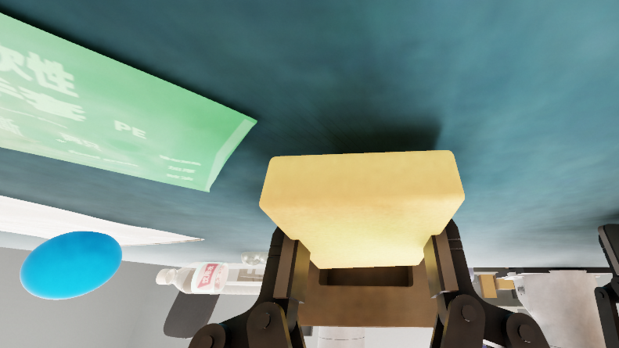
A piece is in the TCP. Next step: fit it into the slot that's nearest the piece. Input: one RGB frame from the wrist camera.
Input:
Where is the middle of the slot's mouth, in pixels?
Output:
(366,268)

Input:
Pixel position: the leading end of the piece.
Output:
(368,251)

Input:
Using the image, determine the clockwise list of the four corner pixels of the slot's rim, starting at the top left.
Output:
(321,251), (411,252), (413,286), (318,285)

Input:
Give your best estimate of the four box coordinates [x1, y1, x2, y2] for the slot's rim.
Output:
[318, 251, 413, 286]

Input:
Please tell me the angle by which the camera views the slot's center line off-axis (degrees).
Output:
6°

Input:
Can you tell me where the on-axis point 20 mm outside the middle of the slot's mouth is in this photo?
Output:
(364,265)

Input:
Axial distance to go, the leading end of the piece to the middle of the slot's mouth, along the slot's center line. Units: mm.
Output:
Can't tell exactly from nearly end-on: roughly 12 to 33 mm. A look from the side would settle it.

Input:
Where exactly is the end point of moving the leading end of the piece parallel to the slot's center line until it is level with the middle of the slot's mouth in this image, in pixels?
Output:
(369,257)

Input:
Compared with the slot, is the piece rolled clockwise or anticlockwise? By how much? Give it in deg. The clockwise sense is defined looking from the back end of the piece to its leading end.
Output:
anticlockwise, 3°

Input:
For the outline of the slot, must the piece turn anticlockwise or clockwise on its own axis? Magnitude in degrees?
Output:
clockwise, 3°

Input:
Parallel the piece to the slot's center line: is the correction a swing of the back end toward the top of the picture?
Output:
no

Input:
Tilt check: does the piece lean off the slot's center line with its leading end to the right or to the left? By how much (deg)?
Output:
0°

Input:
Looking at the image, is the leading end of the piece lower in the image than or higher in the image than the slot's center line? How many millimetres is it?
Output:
higher, 7.9 mm

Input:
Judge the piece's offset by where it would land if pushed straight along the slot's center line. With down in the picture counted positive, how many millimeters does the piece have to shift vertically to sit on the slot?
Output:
7.9 mm

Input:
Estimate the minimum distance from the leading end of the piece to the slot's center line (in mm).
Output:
8.4 mm
